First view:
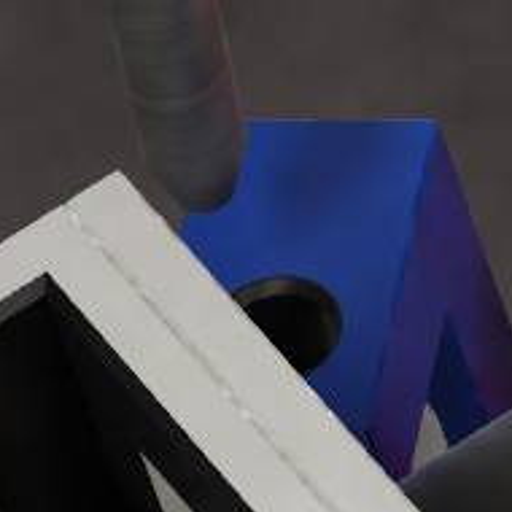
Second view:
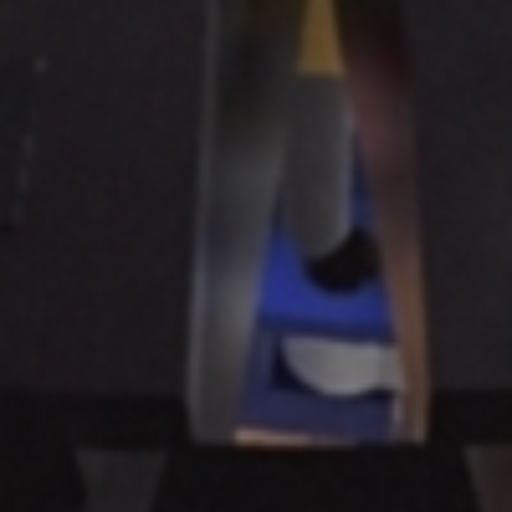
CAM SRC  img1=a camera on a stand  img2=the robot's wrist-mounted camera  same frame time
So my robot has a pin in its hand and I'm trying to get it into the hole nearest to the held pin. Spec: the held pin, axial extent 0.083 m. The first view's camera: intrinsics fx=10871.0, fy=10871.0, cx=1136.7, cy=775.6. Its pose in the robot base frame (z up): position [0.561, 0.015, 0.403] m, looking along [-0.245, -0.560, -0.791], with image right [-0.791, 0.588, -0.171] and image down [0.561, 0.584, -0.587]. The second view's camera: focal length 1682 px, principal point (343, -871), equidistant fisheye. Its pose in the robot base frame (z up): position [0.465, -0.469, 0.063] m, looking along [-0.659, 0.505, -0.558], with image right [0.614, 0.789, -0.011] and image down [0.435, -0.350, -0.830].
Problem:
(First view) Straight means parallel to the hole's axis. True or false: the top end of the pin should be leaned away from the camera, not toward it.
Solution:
True
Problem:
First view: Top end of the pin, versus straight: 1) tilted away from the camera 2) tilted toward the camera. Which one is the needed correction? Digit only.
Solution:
1
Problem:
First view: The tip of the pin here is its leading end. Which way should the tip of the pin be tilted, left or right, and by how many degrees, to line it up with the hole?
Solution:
Right, 5 degrees
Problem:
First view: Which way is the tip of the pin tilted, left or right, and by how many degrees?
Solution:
Left, 5 degrees
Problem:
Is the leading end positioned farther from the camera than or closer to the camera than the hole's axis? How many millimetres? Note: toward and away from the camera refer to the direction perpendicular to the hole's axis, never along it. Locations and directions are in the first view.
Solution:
farther, 3.0 mm
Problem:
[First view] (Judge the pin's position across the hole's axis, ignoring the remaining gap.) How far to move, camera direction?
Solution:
3.0 mm toward the camera.
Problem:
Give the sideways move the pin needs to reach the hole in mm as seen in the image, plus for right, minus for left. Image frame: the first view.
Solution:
+0.9 mm
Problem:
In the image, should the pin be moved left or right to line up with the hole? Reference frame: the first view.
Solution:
Right
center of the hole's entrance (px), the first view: (272, 332)
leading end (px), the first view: (204, 190)
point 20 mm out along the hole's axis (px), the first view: (199, 139)
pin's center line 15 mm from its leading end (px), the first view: (171, 43)
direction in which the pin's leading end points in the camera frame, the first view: [0.07, 0.58, 0.81]
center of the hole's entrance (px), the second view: (341, 259)
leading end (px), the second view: (316, 242)
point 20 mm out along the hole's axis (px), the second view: (338, 204)
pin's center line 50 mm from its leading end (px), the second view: (312, 12)
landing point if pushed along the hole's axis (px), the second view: (318, 273)
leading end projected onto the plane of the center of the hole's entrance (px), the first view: (248, 305)
